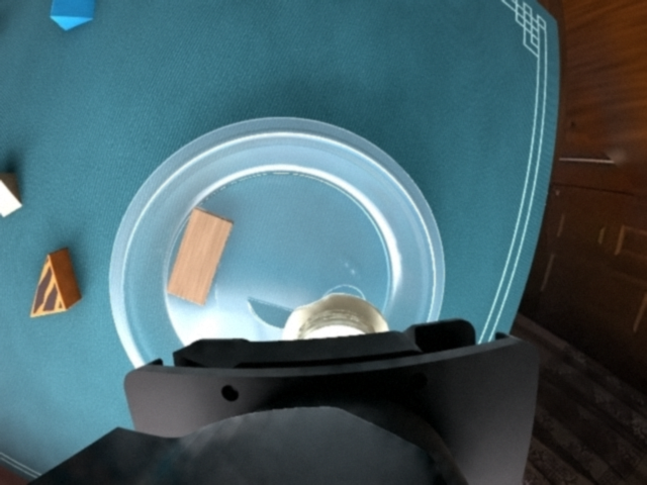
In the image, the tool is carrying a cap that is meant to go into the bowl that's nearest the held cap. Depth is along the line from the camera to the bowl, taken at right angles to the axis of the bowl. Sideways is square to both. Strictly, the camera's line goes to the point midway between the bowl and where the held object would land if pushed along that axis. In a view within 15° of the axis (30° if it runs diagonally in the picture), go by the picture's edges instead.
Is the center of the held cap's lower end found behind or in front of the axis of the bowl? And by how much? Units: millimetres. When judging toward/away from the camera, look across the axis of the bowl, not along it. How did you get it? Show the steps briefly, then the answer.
Leading end at (336, 341), bowl at (288, 310)
Gap along the axis ≈ 21.0 mm
Pushed straight in, it lands at (327, 326)
Its miss has a component of 32.1 px away from the viewer
Scale that way ≈ 1.4 px/mm
Offset = 32.1 / 1.4 = 22.9 mm
Answer: 22.9 mm behind
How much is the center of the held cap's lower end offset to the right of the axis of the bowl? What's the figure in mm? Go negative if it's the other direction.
17.2
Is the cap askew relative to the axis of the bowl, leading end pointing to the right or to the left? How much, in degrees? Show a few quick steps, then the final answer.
Leading end at (336, 341)
10 mm back along its center line: (336, 350)
If it were straight, that would be at (341, 349)
The difference has a component of 4.7 px to the left
At about 1.78 px/mm, that's 4.7 / 1.78 = 2.6 mm
Its rear end leans asin(2.6 / 10) = 15° that way, so its leading end points to the right
Answer: 15 degrees right
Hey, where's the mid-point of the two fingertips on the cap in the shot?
(337, 366)
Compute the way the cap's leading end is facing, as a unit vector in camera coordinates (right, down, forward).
[0.02, -0.21, 0.98]
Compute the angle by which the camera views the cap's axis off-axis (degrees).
31
